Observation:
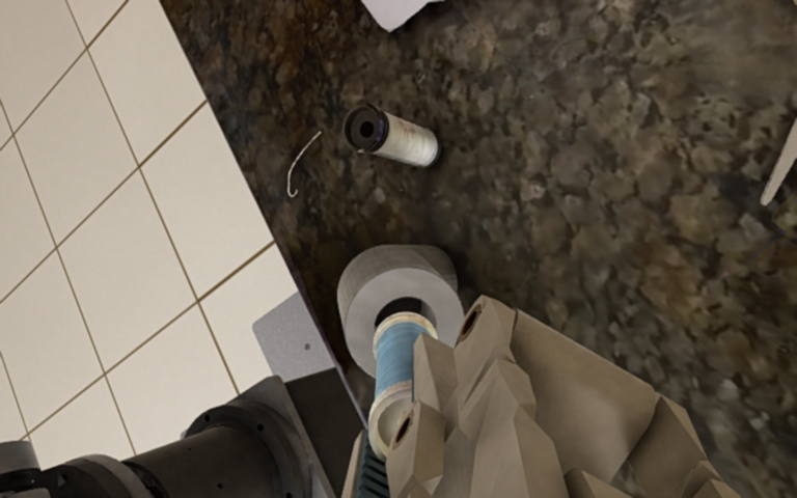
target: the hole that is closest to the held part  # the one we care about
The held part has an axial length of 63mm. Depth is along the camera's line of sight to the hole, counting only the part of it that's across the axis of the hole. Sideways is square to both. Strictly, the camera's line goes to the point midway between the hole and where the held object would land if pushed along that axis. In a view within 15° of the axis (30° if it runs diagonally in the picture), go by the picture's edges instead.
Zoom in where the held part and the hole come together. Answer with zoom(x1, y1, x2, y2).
zoom(300, 210, 510, 420)
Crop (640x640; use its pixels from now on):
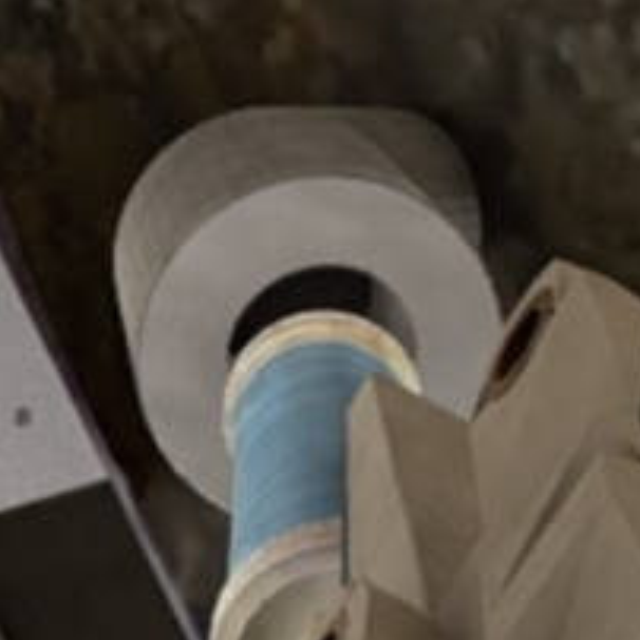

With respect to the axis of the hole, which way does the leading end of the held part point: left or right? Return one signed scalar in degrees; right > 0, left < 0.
7

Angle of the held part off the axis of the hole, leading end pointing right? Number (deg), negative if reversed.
7

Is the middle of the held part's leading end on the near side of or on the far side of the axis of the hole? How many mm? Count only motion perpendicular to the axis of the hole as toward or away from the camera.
6 mm to the near side

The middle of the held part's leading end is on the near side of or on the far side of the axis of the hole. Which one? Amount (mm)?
6 mm to the near side
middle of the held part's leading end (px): (321, 400)
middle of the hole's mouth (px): (322, 355)
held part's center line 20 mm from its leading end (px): (327, 470)
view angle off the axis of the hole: 20°
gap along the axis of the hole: 29 mm
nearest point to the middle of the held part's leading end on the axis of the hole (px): (367, 438)
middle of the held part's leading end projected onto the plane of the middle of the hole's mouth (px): (282, 322)
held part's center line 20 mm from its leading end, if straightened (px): (356, 469)
